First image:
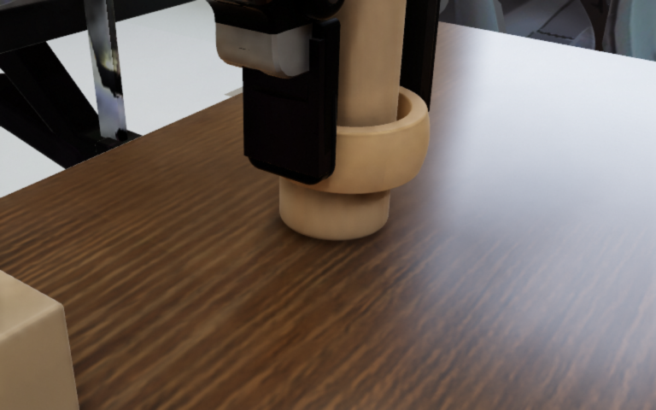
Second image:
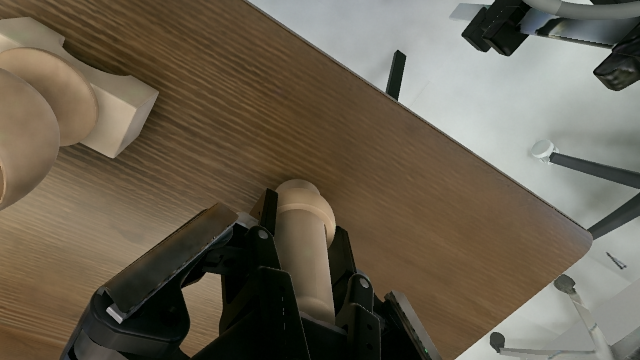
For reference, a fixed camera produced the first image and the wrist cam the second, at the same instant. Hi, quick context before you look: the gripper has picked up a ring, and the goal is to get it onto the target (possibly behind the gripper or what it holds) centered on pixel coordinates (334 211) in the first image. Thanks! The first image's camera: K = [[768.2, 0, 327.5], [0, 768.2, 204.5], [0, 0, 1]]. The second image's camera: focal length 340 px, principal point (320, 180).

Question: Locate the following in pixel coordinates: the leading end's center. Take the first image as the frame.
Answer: (343, 159)
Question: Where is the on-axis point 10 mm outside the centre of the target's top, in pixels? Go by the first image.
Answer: (335, 177)
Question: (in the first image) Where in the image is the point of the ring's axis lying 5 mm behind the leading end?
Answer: (344, 141)
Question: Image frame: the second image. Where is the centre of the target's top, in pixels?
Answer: (297, 200)
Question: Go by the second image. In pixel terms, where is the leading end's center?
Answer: (297, 217)
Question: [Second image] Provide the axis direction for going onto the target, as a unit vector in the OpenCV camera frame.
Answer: [-0.06, -0.49, 0.87]
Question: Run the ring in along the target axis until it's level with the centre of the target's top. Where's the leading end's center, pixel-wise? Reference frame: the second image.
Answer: (297, 202)
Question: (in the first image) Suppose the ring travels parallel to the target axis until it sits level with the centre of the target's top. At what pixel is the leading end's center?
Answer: (341, 211)
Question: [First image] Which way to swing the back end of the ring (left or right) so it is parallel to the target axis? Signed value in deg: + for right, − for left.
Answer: -1
